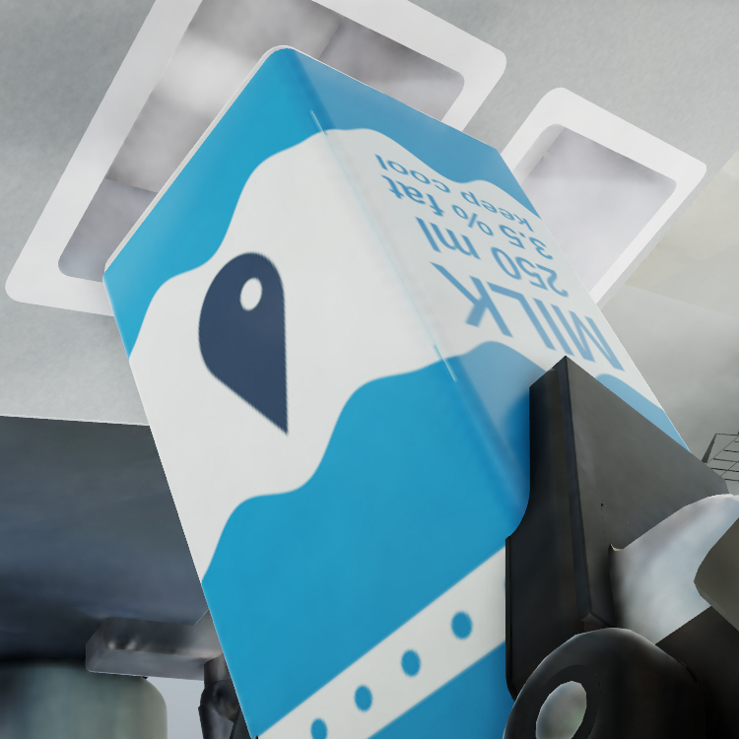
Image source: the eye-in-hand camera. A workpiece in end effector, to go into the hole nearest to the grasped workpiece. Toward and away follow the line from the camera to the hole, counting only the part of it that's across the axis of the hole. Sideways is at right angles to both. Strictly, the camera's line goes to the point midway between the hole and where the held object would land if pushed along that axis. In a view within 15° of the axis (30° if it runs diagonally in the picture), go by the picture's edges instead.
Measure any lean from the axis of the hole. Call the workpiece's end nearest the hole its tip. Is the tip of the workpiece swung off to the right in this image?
Yes.

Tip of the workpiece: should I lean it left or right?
Left.

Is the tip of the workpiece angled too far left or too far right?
Too far right
